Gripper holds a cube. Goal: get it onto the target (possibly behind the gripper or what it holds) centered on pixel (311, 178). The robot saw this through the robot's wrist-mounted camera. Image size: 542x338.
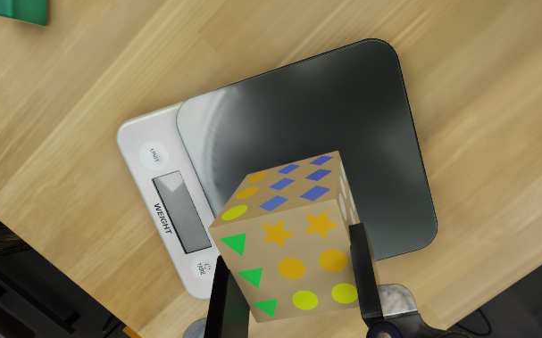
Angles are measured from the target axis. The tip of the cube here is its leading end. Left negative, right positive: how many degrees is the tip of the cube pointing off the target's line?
2°
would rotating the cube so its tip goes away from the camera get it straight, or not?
yes
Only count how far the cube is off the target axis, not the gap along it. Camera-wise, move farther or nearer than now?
Nearer
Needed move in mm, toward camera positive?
9 mm
